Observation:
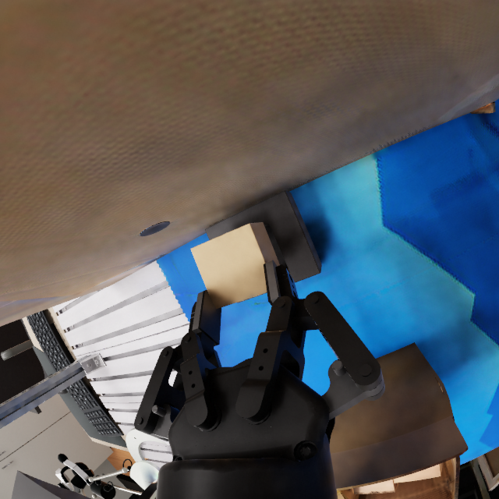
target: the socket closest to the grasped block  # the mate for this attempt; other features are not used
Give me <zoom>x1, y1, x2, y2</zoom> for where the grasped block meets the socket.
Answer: <zoom>190, 190, 310, 310</zoom>
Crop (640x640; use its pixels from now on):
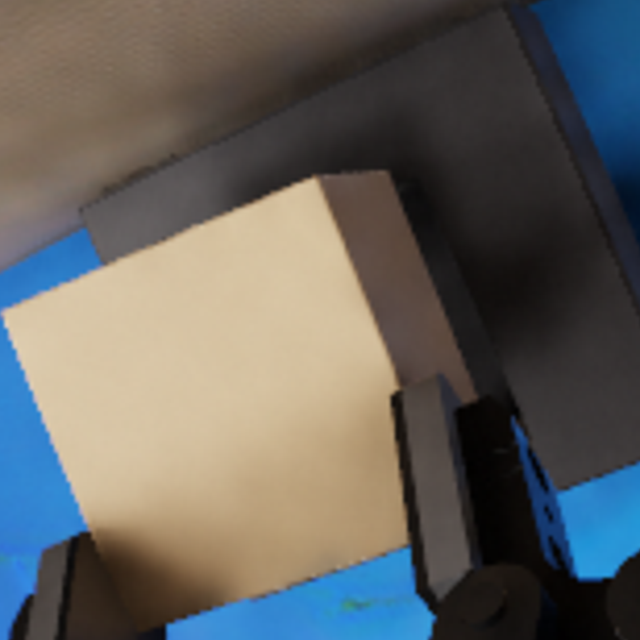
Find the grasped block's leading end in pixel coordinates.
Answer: [307, 362]
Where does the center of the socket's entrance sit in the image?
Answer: [349, 361]
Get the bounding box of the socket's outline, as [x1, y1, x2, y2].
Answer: [175, 175, 532, 532]
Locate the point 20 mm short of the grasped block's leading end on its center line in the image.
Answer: [276, 382]
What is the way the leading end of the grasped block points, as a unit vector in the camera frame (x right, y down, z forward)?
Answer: [0.23, -0.12, 0.97]
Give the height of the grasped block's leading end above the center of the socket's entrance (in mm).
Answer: 19.0
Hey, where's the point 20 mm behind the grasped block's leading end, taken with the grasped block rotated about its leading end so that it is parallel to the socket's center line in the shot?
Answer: [267, 386]
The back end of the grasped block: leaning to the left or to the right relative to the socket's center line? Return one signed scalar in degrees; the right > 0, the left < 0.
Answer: +4
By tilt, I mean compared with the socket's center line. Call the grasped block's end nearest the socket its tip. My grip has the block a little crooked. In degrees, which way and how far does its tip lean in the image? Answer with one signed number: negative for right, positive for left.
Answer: 4°
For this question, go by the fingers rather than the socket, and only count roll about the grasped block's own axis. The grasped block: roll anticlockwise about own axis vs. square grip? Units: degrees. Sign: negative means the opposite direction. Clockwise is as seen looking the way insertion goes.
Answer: -4
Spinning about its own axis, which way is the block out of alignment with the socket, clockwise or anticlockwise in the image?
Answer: It's out clockwise.
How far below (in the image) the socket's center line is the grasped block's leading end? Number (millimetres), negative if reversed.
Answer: -3.3
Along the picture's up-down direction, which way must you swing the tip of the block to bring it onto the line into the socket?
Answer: Upward
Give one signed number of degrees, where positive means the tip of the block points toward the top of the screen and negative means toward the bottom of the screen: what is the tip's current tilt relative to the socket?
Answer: -2
